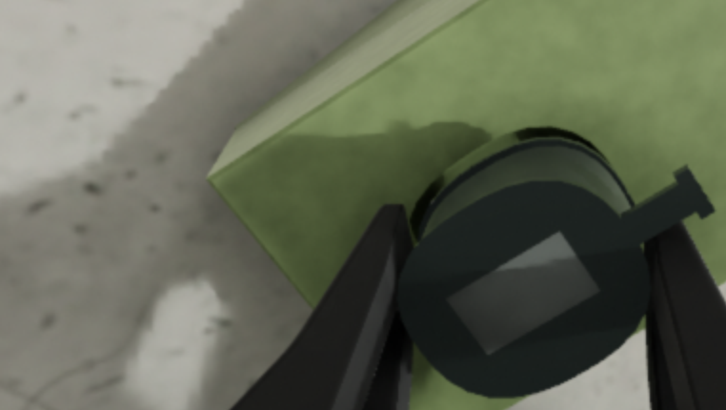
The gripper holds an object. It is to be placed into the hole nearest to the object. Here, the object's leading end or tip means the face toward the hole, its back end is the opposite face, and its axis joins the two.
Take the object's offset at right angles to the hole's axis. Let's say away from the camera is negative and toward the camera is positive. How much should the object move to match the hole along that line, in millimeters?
-4.3 mm
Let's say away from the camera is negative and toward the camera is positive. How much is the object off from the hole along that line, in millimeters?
+4.3 mm
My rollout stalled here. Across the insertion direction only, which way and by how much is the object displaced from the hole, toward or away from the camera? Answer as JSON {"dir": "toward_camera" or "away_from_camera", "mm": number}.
{"dir": "toward_camera", "mm": 4.3}
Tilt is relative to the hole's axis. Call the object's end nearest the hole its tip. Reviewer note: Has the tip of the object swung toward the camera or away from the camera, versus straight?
The tip has swung 3.0° away from the camera.
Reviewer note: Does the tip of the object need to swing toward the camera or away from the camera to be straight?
The tip needs to swing 3.0° toward the camera.
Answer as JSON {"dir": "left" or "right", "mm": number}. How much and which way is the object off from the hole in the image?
{"dir": "right", "mm": 1.0}
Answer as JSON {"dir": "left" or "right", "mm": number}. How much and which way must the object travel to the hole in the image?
{"dir": "left", "mm": 1.0}
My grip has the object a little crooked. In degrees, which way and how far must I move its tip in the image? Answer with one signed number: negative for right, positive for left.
7.2°
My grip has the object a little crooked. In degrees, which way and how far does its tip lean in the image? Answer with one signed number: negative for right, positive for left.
-7.2°
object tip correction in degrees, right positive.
-7.2
